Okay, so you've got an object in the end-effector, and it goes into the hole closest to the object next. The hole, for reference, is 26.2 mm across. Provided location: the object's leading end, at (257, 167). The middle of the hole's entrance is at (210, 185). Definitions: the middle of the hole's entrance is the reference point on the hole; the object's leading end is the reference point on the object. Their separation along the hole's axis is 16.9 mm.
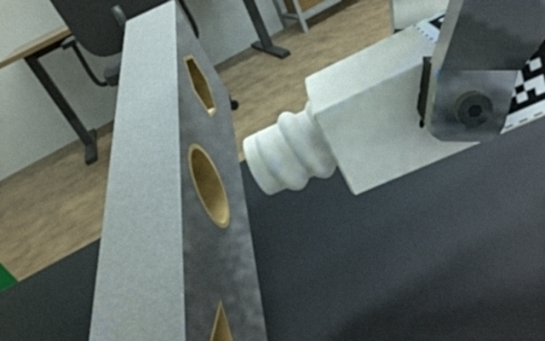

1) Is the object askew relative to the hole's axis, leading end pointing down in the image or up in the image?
down

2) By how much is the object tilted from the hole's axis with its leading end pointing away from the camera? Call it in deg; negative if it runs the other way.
4

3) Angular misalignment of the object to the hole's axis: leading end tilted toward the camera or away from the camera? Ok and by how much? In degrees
4° away

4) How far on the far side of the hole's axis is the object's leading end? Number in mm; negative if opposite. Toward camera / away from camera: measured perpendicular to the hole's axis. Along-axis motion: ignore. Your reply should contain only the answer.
1

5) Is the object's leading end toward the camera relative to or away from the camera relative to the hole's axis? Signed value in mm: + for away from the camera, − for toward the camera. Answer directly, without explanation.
1
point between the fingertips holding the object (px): (432, 92)
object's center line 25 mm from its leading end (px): (327, 134)
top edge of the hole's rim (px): (195, 148)
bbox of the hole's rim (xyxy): [190, 148, 227, 222]
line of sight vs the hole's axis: 73°
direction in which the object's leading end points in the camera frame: [-0.89, 0.40, 0.22]
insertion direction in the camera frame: [-0.92, 0.35, 0.16]
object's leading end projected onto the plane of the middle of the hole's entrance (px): (210, 185)
